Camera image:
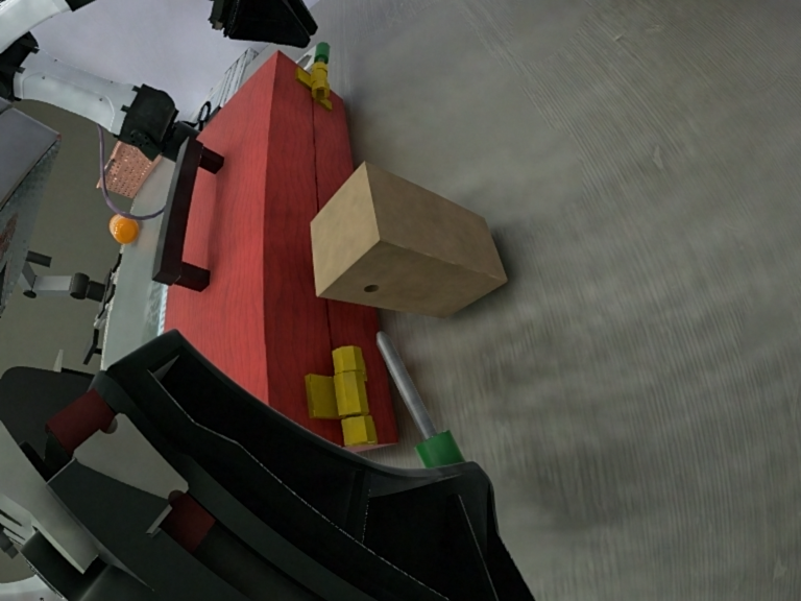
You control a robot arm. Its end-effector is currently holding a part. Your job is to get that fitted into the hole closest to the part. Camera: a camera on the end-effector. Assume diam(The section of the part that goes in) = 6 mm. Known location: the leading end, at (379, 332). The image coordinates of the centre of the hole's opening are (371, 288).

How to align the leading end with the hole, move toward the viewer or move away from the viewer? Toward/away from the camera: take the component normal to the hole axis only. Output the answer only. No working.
Toward
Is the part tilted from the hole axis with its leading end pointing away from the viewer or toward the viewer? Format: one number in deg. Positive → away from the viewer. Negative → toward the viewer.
+1
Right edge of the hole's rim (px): (379, 287)
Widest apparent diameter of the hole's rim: 16 px
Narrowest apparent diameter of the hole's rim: 7 px
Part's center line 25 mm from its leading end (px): (405, 385)
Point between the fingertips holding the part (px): (443, 469)
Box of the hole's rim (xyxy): [363, 284, 379, 292]
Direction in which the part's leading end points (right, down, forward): [-0.42, -0.81, 0.41]
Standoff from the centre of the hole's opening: 0.019 m
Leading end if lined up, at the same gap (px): (378, 329)
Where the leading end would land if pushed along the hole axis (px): (372, 293)
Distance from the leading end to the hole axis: 0.004 m
